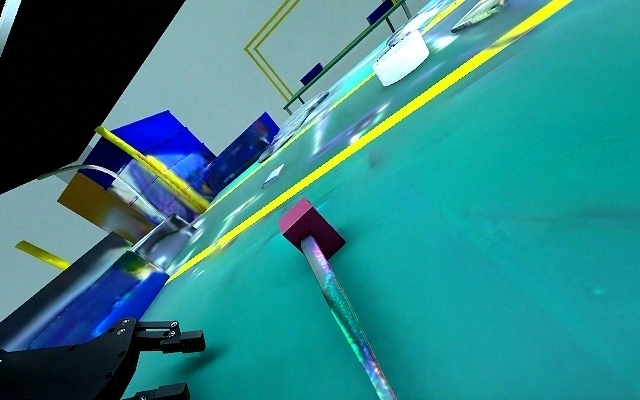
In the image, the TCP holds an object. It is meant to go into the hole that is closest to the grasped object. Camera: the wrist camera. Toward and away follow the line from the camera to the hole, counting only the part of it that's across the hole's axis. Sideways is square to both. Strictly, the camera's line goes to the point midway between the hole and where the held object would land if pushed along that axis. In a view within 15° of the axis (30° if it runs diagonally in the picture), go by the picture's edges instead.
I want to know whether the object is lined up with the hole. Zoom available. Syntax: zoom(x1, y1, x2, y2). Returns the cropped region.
zoom(250, 200, 350, 300)
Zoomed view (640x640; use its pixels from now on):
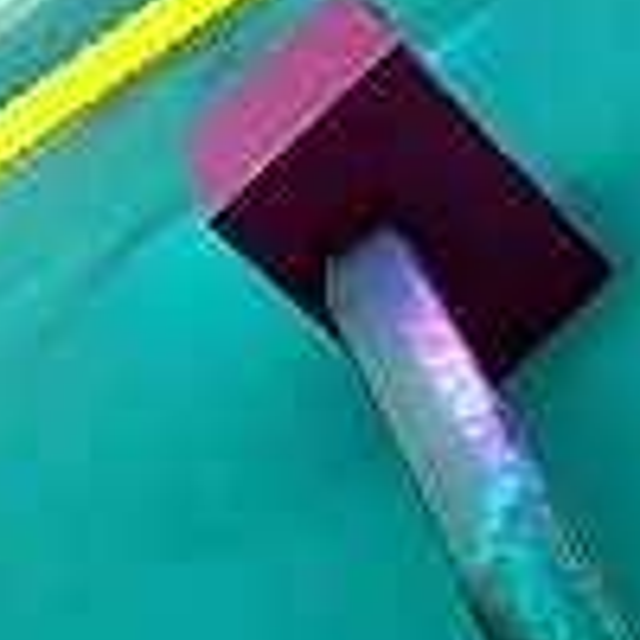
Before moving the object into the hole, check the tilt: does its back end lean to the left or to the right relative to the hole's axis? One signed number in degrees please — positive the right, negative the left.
0
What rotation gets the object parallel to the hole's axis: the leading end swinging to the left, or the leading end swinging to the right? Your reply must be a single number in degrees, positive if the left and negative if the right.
0
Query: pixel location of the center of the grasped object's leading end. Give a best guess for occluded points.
(354,247)
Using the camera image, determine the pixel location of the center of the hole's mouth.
(349,233)
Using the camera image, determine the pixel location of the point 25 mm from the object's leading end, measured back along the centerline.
(407,349)
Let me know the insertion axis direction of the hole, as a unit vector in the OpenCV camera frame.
[-0.28, -0.28, 0.92]
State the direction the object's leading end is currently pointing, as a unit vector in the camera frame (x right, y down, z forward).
[-0.30, -0.32, 0.90]
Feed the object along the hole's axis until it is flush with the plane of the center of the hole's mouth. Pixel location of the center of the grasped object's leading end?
(352,243)
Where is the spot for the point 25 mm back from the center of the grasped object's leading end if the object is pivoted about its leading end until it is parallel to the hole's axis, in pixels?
(403,343)
